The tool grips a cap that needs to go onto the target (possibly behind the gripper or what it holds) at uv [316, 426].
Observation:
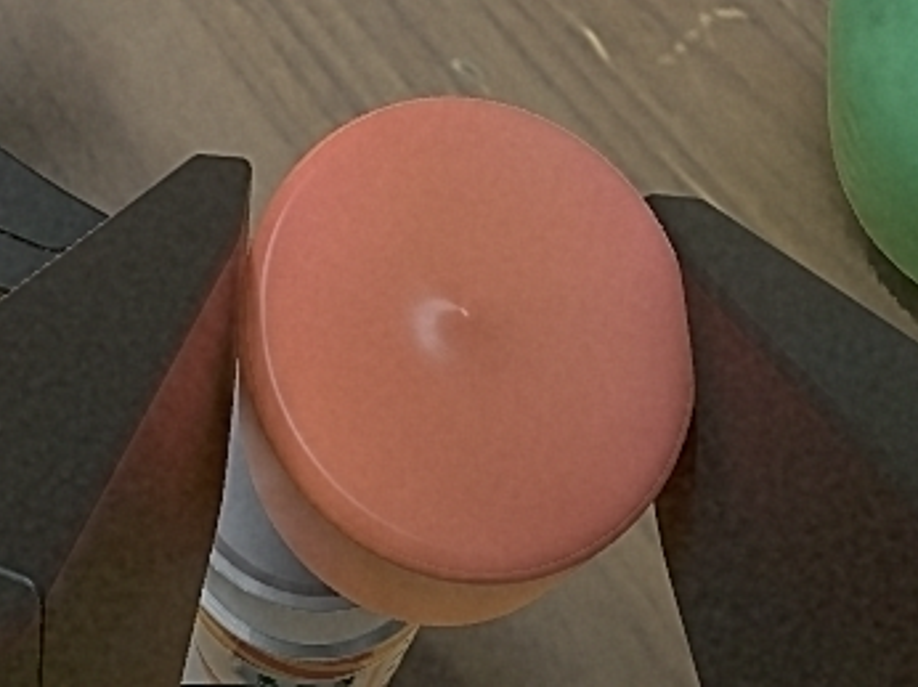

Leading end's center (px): (428, 400)
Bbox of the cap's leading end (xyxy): [238, 206, 620, 626]
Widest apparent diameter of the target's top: 350 px
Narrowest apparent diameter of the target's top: 315 px
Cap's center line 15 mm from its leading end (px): (451, 352)
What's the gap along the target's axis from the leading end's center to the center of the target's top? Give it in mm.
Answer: Hard to tell from nearly end-on: about 0 to 13 mm. A look from the side would settle it.
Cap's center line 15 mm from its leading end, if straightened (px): (449, 340)
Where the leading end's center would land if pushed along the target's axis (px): (416, 436)
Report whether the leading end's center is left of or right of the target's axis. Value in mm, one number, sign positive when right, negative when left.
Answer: +7.7
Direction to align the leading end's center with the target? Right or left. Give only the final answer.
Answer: Left
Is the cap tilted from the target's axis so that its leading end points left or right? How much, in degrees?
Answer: 0°
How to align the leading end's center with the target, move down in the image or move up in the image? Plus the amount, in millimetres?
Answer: 0.7 mm up
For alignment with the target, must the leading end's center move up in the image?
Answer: Yes
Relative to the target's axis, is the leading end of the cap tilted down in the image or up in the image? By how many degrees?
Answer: 3° up
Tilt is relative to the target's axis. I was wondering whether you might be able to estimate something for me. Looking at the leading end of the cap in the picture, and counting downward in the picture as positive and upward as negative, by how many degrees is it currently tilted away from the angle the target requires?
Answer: -3°
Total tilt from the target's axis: 3°
